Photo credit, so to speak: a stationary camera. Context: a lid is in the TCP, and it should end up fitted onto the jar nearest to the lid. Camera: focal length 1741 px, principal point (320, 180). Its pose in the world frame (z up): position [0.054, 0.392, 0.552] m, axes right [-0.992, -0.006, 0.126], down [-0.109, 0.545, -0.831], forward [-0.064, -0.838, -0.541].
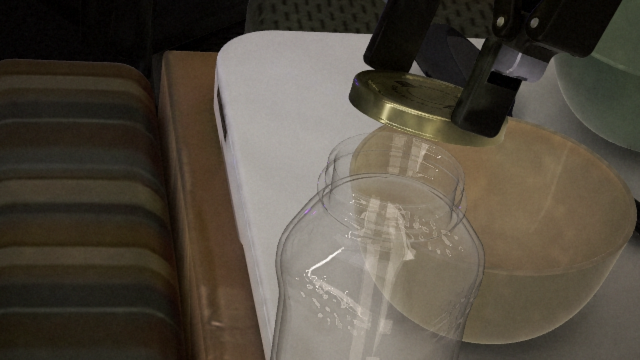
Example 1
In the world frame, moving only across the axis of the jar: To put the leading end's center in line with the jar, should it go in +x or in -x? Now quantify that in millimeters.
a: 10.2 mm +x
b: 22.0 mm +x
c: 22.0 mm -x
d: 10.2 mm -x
a
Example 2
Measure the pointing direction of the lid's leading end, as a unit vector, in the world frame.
[0.13, 0.26, -0.96]
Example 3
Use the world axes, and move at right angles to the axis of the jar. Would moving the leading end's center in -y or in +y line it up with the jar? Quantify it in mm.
16.4 mm +y
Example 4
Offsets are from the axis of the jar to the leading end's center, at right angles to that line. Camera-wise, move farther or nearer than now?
Nearer
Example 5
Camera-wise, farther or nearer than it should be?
Farther
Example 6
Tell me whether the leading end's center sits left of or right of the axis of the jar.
Right
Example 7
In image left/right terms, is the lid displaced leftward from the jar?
No
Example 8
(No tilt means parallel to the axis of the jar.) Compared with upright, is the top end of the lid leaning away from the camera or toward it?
away
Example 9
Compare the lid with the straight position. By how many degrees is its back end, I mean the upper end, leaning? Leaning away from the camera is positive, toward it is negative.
+16°
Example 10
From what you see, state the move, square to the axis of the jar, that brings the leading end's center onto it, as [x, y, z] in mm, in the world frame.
[10.2, 16.4, 0.0]
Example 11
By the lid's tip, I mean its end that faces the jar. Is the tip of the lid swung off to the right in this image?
No.
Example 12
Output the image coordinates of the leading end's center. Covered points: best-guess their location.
(425, 118)
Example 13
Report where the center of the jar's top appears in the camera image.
(397, 167)
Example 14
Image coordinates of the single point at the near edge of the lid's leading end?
(424, 138)
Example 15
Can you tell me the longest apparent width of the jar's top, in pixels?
138
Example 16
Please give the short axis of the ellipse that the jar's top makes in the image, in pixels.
73
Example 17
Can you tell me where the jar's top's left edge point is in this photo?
(328, 155)
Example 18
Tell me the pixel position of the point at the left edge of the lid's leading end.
(348, 96)
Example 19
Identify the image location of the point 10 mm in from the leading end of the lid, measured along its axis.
(432, 95)
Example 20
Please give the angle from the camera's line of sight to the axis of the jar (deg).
58
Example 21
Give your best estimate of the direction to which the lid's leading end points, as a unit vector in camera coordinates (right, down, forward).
[-0.25, 0.92, 0.29]
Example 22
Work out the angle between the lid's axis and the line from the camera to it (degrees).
76
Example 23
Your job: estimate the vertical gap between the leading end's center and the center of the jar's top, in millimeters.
15.5
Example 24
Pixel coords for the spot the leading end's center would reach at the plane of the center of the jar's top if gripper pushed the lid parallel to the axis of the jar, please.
(419, 149)
